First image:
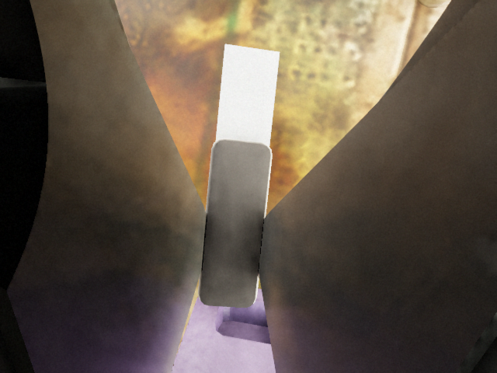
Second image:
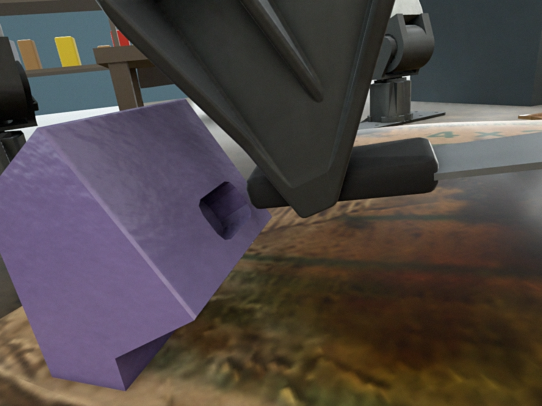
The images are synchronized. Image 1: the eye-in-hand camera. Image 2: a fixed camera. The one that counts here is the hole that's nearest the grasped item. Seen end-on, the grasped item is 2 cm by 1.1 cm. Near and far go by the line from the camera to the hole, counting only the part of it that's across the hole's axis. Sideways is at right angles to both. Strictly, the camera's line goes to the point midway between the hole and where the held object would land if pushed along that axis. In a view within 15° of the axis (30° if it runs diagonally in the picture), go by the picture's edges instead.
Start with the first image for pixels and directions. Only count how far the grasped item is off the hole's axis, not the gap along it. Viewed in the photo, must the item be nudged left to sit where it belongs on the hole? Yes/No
No
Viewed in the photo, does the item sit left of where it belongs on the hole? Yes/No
Yes
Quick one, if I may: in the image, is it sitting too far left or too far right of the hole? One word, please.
left
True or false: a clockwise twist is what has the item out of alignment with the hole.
False
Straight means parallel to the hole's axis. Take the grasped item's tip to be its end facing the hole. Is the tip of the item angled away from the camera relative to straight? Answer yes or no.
no
